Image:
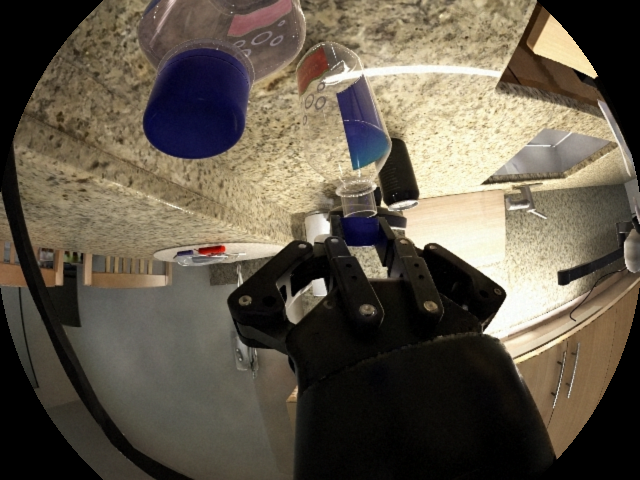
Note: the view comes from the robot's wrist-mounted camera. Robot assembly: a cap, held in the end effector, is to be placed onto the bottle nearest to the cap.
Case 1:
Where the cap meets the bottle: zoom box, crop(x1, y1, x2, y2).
crop(300, 180, 400, 280)
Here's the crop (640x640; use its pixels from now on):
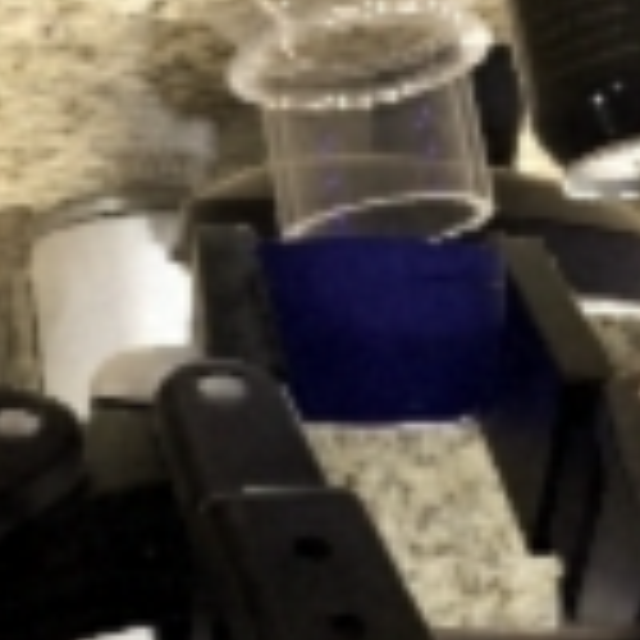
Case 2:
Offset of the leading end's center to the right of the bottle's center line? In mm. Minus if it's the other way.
-2
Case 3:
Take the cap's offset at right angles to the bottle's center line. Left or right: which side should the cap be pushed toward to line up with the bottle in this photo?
right
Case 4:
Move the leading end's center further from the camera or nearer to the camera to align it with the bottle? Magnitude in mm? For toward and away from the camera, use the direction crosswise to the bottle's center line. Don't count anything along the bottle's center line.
Can't tell exactly from this view: probably between 3 mm nearer and 10 mm further. I'd look again from closer, or from another side.
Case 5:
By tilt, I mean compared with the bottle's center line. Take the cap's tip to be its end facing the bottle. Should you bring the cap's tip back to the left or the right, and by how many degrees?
The left, 10°
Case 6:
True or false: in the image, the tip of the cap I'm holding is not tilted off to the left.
True
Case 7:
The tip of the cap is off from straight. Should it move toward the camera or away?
away
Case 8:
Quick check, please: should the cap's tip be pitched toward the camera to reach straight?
No
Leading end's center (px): (374, 250)
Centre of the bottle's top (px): (388, 225)
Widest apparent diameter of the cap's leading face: 258 px
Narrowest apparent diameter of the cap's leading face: 25 px
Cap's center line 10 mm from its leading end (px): (373, 337)
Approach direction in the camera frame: [-0.12, -0.98, 0.16]
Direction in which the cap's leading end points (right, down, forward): [0.03, -1.00, 0.00]
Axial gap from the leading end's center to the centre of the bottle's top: 3 mm
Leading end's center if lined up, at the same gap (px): (392, 251)
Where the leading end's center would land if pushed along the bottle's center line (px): (370, 224)
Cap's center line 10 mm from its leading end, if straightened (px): (388, 335)
